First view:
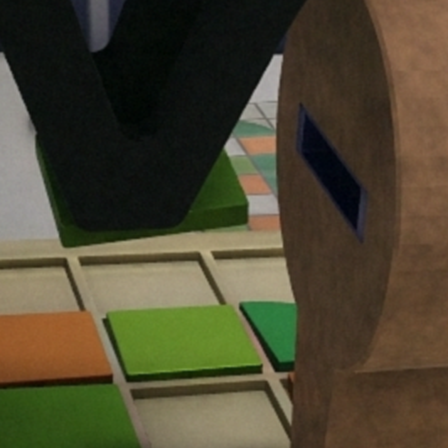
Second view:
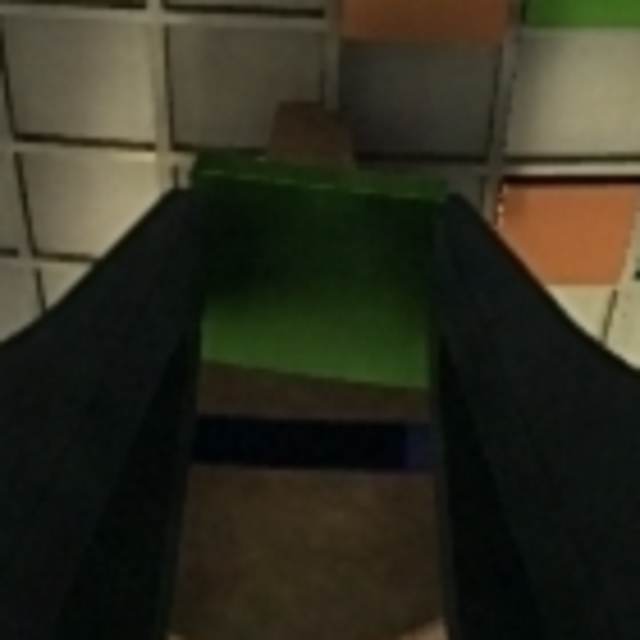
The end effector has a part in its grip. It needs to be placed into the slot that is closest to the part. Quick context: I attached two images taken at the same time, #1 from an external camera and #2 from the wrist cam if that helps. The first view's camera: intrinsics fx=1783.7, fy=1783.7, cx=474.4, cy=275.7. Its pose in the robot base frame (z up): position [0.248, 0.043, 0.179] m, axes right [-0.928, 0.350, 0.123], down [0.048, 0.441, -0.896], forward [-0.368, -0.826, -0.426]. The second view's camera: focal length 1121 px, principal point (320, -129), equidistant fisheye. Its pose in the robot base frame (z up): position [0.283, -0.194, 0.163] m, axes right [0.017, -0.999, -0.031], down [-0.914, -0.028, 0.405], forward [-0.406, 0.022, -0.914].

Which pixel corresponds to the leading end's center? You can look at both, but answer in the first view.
(229, 167)
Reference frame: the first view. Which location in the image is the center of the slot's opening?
(329, 169)
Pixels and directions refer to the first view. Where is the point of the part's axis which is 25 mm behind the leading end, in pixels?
(56, 186)
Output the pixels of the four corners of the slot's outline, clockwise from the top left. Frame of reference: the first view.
(304, 112), (361, 188), (356, 231), (301, 152)
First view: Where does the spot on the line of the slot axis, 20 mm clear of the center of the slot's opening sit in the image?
(196, 173)
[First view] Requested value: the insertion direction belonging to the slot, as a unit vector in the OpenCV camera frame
[0.93, -0.05, 0.37]
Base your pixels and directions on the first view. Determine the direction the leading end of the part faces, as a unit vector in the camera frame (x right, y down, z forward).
[0.94, -0.13, 0.31]
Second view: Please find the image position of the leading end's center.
(315, 365)
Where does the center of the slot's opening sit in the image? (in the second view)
(289, 443)
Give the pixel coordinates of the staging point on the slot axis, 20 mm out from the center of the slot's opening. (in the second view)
(289, 335)
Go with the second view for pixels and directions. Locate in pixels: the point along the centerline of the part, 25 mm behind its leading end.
(322, 185)
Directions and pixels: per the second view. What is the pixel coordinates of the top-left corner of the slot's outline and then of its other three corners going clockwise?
(173, 415), (410, 425), (411, 468), (166, 457)
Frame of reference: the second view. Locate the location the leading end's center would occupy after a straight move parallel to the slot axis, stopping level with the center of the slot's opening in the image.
(313, 441)
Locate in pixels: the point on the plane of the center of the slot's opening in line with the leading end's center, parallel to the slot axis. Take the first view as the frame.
(324, 164)
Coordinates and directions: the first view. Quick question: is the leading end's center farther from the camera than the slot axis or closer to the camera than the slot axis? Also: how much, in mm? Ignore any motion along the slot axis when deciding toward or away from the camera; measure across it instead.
farther, 2.8 mm
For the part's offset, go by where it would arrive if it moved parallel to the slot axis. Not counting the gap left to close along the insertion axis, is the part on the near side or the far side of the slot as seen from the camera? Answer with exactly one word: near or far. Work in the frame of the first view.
far
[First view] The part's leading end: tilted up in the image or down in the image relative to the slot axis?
up
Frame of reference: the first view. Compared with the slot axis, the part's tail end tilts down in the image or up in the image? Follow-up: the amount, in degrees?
down, 4.7°
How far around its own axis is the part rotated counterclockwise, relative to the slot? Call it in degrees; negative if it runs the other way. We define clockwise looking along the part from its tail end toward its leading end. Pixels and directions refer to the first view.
-7.5
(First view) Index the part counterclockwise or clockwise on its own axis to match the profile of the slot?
counterclockwise
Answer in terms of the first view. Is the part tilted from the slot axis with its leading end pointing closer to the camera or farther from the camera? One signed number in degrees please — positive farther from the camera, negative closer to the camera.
-2.9
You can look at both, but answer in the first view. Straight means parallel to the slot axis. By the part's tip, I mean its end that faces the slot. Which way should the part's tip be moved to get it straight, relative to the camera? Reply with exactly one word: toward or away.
away
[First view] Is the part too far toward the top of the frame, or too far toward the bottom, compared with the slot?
Too far toward the top
